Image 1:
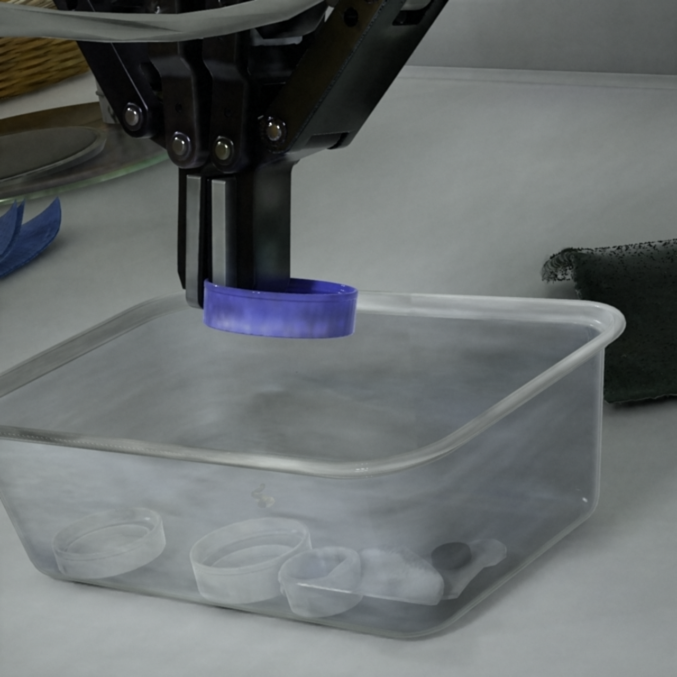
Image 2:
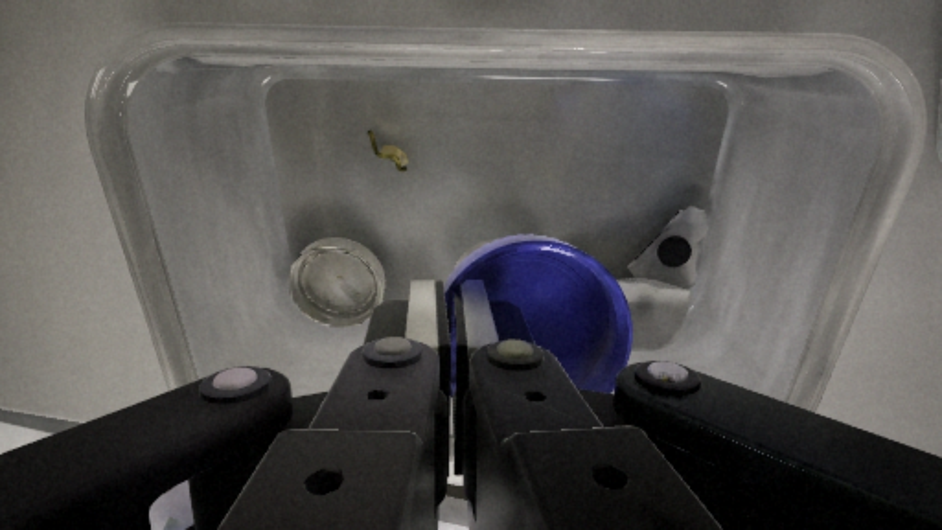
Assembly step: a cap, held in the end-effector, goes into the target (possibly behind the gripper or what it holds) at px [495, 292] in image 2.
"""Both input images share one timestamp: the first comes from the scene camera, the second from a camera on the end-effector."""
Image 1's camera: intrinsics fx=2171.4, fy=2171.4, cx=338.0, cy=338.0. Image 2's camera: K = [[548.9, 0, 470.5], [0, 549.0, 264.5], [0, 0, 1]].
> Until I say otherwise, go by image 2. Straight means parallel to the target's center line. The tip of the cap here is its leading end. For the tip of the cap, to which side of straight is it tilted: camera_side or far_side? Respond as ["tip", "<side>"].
["tip", "far_side"]

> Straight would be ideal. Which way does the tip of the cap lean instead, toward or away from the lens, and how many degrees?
Away from the lens, 17°

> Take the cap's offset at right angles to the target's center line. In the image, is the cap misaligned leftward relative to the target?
No

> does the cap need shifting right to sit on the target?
no

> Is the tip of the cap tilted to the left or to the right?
The tip is tilted to the left.

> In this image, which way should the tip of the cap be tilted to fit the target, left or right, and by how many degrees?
Right, 7 degrees

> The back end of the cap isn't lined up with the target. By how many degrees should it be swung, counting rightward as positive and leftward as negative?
-7°

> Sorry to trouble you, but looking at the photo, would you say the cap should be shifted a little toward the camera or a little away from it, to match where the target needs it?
toward

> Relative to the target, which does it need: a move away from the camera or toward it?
toward
